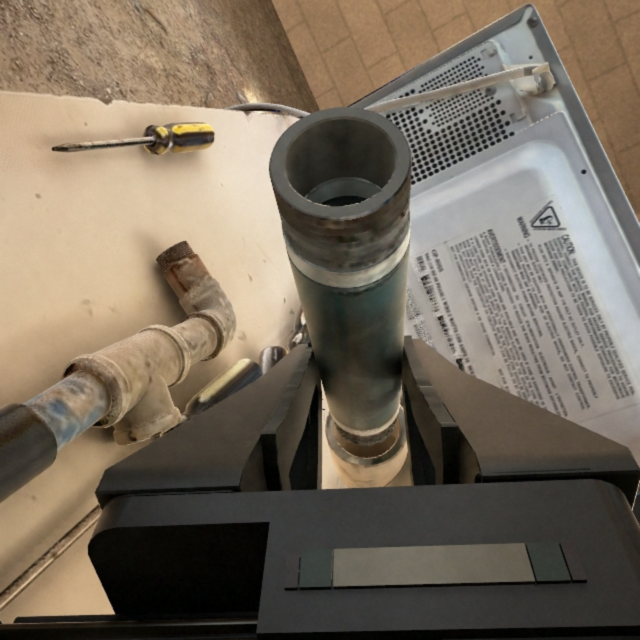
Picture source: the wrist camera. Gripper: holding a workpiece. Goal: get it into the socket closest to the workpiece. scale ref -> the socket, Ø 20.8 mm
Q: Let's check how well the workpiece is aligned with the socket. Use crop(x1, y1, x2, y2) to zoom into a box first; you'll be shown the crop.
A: crop(180, 270, 420, 510)
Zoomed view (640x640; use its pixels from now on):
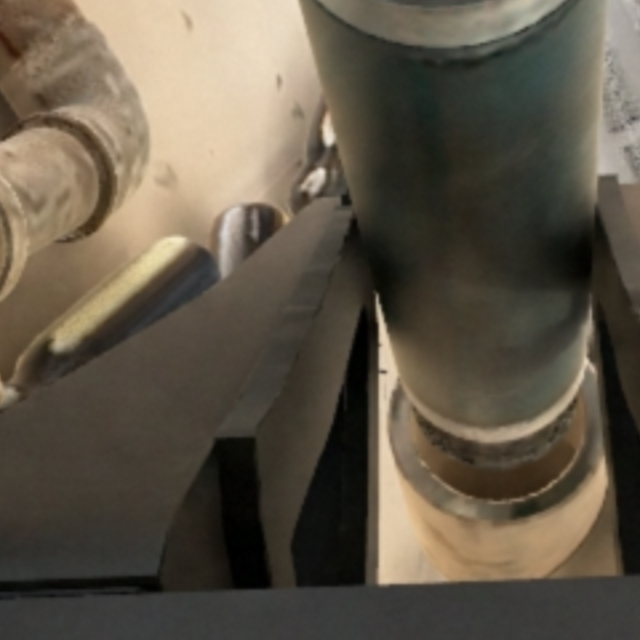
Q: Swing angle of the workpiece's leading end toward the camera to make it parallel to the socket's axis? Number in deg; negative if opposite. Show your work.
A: Leading end at [494, 388]
50 mm back along its center line: [477, 224]
If it were straight, that would be at [469, 178]
The difference has a component of 45.4 px toward the camera
At about 9.46 px/mm, that's 45.4 / 9.46 = 4.8 mm
Its back end leans asin(4.8 / 50) = 6° that way, so its leading end points away from the camera
Answer: 6
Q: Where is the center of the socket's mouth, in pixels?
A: [497, 416]
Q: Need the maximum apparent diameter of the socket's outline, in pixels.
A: 172
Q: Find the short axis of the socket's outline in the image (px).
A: 161
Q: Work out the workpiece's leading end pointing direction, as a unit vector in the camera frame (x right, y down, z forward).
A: [0.10, 0.44, 0.89]
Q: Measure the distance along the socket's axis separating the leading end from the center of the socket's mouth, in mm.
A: 8.7
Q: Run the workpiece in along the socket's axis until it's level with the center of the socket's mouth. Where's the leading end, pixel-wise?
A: [497, 416]
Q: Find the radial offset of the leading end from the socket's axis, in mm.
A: 0.1
